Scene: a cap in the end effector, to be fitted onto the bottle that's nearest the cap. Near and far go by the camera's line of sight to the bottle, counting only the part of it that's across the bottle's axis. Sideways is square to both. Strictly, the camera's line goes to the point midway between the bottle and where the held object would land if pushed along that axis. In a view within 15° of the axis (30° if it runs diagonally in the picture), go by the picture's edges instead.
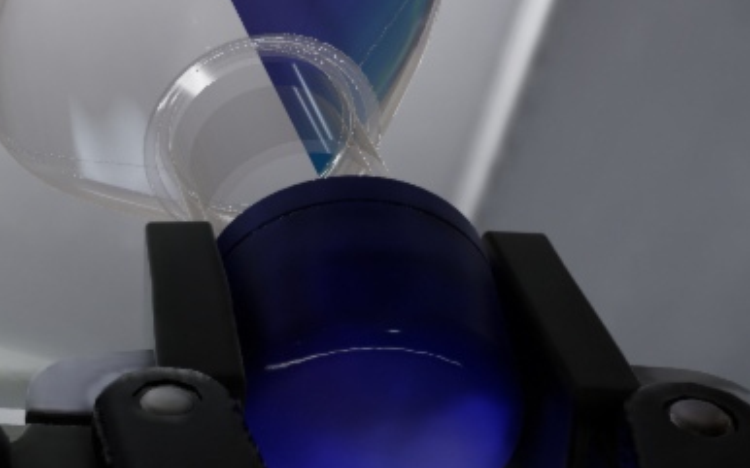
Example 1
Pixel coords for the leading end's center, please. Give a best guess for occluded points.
[343, 285]
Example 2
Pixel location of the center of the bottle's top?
[302, 229]
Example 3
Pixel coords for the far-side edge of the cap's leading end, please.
[387, 379]
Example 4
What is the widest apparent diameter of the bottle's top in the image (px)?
206
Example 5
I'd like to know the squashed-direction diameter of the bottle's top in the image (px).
166
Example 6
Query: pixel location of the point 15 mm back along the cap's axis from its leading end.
[360, 389]
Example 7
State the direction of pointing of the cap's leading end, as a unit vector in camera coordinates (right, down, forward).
[0.00, -0.55, 0.83]
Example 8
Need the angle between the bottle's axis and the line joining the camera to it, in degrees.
37
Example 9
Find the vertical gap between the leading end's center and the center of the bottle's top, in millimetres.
20.5
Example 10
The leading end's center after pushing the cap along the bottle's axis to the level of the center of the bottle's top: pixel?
[296, 185]
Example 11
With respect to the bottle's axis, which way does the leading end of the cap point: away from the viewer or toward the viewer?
toward
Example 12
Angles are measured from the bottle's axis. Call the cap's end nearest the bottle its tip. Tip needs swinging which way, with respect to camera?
Away from the camera.
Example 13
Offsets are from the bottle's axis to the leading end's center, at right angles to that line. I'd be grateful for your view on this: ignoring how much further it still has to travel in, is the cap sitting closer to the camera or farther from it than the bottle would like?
closer
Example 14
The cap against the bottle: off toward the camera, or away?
toward the camera
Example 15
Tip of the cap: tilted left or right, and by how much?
Right by 11°
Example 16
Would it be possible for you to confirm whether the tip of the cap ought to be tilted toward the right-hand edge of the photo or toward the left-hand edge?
It ought to be tilted toward the left-hand edge.
